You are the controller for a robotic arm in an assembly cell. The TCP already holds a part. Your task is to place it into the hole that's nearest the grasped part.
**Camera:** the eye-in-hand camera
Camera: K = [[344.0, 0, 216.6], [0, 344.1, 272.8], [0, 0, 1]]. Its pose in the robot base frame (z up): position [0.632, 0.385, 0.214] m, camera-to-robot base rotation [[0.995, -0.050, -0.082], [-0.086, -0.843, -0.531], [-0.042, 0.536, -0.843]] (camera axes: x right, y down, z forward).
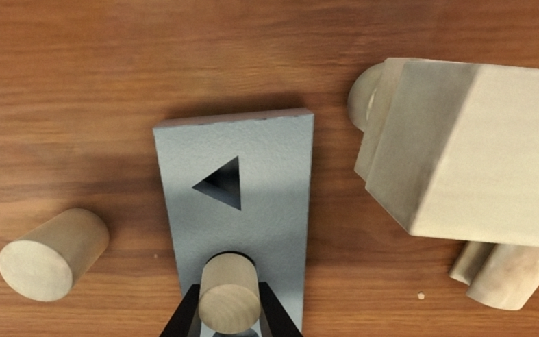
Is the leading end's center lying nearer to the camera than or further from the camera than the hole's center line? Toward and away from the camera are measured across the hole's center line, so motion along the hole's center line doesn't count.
Nearer
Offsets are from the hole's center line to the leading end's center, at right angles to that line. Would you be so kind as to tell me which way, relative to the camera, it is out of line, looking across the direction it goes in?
Toward the camera
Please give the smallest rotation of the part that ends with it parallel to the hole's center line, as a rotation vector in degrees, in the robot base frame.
[1, -1, 0]
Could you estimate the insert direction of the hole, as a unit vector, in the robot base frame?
[0.00, 0.00, -1.00]
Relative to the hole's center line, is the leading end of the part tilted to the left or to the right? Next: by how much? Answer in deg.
1 deg left
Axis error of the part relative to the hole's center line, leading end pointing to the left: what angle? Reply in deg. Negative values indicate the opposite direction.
+1
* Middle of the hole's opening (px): [230, 275]
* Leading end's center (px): [229, 276]
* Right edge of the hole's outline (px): [258, 276]
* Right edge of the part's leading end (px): [256, 277]
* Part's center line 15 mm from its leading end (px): [229, 292]
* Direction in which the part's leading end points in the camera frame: [0.03, -0.53, 0.85]
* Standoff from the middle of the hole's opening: 5.1 mm
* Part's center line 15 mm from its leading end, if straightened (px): [229, 293]
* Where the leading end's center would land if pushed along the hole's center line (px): [229, 271]
